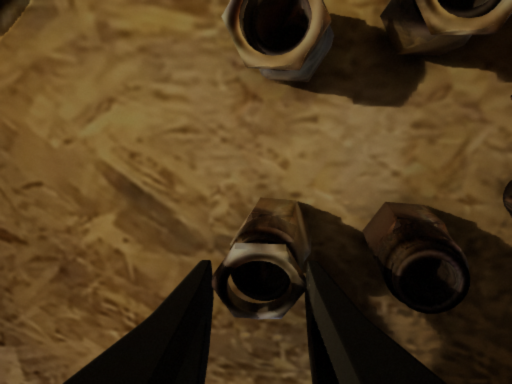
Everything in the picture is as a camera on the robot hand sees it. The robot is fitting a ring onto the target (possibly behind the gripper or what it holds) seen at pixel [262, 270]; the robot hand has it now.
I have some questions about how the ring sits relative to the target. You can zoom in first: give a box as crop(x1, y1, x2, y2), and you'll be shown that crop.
crop(170, 190, 340, 360)
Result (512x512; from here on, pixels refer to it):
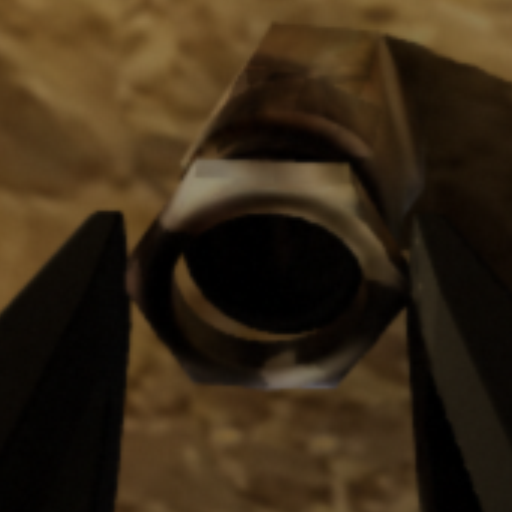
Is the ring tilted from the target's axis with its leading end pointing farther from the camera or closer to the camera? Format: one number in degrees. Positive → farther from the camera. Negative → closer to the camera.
-10
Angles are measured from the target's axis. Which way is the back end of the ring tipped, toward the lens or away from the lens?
Away from the lens
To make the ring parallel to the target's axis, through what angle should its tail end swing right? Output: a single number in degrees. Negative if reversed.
-11
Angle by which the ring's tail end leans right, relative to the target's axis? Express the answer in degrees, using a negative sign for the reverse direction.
11
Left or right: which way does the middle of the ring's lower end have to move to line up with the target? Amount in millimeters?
Right, 0.2 mm
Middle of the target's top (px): (278, 243)
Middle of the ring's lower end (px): (268, 267)
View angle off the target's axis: 26°
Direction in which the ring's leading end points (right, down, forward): [0.02, -0.43, 0.90]
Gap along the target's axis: 5.3 mm
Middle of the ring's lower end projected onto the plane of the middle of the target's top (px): (276, 245)
